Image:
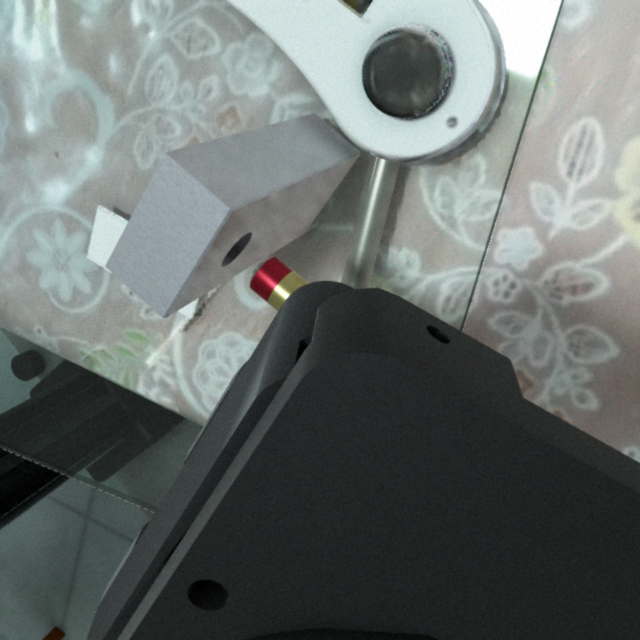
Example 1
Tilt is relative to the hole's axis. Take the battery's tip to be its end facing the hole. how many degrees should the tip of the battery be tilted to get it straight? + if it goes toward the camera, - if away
+3.7°
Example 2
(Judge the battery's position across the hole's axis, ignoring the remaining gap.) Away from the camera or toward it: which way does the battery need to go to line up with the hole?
away
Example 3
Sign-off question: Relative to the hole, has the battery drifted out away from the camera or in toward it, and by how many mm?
In toward the camera, 5.2 mm
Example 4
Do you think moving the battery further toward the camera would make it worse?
Yes
